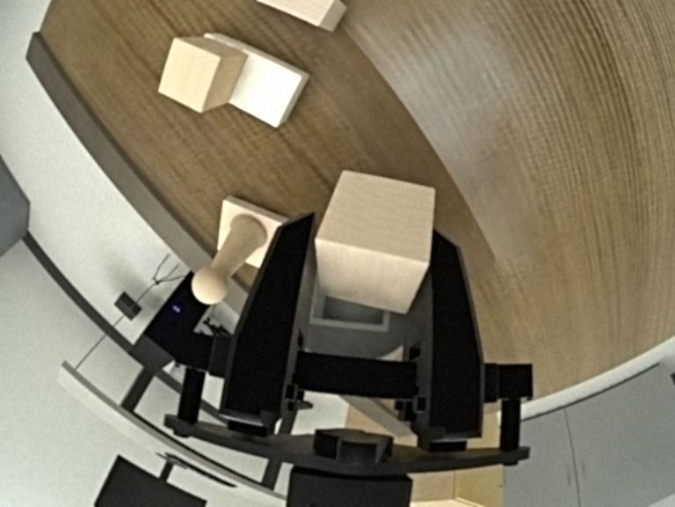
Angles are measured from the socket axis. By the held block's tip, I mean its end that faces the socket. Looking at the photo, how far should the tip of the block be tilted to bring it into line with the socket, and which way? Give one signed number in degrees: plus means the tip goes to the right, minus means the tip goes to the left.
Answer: 10°

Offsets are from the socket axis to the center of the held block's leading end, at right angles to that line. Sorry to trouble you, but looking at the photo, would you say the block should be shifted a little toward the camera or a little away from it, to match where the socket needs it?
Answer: away

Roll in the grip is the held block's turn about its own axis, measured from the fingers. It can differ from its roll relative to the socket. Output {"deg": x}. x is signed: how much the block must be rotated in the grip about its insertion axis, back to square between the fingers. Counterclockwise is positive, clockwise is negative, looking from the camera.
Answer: {"deg": 9}

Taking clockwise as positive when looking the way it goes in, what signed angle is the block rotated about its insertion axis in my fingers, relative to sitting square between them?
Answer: 9°

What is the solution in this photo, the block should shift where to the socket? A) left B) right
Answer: A

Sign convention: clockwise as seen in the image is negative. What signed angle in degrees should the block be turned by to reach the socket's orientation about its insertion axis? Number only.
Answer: 6

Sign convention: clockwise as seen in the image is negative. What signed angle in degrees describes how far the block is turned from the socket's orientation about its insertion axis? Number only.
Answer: -6

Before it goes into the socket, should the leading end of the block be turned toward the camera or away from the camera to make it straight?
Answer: away

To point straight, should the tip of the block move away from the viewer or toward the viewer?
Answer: away
